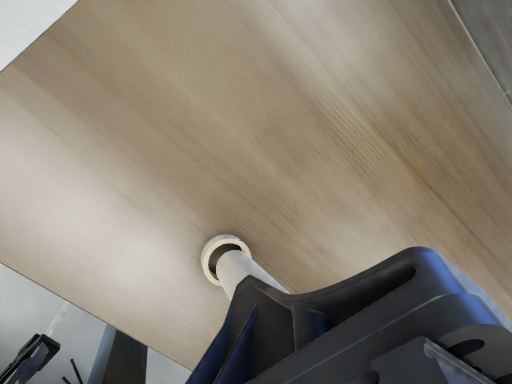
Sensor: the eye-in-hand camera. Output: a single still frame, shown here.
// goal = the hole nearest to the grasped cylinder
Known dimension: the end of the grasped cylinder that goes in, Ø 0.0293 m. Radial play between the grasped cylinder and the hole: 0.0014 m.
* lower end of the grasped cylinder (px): (233, 267)
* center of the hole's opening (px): (228, 262)
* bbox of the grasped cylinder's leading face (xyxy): [215, 249, 251, 285]
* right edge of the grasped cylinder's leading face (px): (251, 265)
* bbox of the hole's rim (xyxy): [208, 243, 247, 281]
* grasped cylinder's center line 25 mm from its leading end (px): (241, 278)
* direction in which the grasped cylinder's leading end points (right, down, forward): [-0.31, -0.04, 0.95]
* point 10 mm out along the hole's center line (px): (231, 266)
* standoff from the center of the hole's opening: 4.3 mm
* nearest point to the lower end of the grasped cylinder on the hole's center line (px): (229, 264)
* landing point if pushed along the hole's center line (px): (232, 265)
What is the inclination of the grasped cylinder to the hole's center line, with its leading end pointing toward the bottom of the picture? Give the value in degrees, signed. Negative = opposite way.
2
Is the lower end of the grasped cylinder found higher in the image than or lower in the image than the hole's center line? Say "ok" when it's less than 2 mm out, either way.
lower
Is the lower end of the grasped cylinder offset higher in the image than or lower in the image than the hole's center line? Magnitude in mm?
lower, 3.0 mm
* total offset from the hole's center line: 4.7 mm
